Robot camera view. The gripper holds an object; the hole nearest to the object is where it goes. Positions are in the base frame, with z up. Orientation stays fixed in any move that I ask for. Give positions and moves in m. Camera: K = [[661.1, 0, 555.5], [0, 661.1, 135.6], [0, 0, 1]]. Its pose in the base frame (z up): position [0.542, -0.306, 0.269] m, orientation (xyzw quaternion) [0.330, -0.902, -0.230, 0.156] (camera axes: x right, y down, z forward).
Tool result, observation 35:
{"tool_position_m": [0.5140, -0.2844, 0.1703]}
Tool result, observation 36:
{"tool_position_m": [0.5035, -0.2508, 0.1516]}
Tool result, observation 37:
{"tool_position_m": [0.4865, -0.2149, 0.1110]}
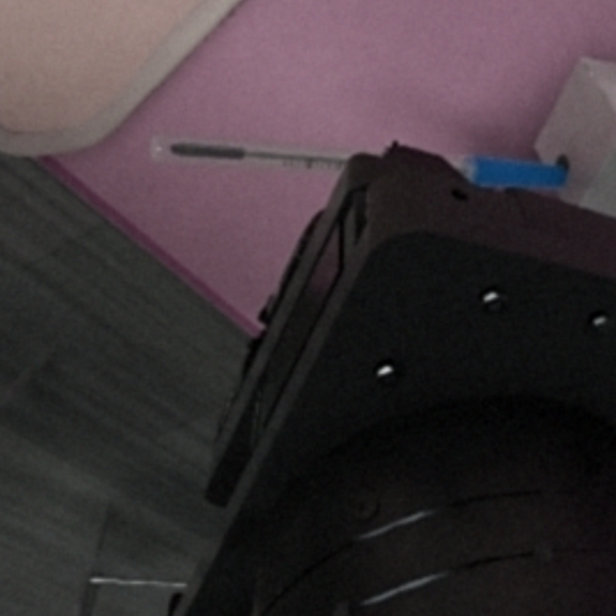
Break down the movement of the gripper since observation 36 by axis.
[-0.0170, 0.0359, -0.0406]

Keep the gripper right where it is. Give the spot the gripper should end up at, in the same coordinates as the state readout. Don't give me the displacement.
[0.4865, -0.2149, 0.1110]
